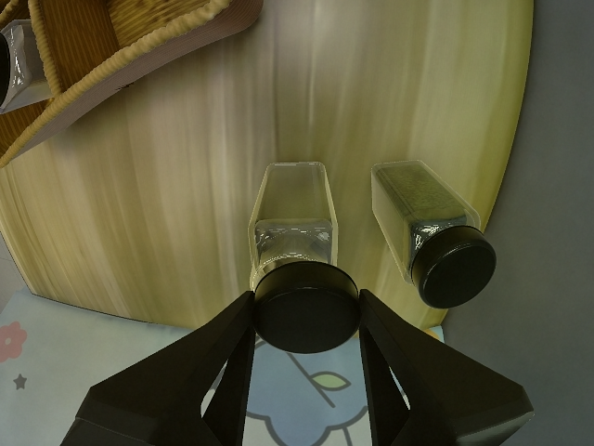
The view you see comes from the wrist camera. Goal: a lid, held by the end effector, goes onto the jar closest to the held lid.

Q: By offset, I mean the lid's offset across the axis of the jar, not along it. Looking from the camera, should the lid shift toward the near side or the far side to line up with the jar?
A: Near side

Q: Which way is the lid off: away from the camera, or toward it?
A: away

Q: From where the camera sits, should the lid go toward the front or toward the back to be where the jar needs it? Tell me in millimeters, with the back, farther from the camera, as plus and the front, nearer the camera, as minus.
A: -2.0 mm

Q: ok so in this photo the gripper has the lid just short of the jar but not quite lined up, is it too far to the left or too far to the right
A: too far to the right
